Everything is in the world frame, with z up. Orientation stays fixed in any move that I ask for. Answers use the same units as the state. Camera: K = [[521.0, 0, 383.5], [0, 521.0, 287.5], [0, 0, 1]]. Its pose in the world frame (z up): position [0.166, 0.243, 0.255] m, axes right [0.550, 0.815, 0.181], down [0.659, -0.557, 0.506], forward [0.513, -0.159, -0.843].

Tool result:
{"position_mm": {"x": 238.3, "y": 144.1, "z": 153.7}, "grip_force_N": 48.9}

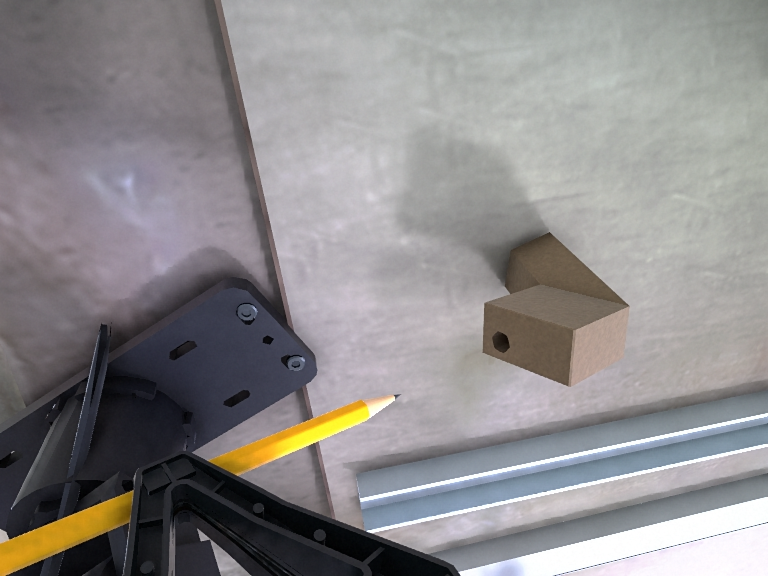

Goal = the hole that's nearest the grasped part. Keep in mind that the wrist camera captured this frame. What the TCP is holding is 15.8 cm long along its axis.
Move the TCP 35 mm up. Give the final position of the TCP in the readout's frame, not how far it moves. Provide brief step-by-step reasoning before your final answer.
Now at {"x": 238.3, "y": 144.1, "z": 153.7}
Move by {"x": 0.0, "y": 0.0, "z": 35.0}
x: 238.3 + 0.0 = 238.3
y: 144.1 + 0.0 = 144.1
z: 153.7 + 35.0 = 188.7
Answer: {"x": 238.3, "y": 144.1, "z": 188.7}
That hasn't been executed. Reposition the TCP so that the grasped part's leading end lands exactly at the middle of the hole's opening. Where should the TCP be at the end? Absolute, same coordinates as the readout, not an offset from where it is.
{"x": 265.1, "y": 181.3, "z": 129.8}
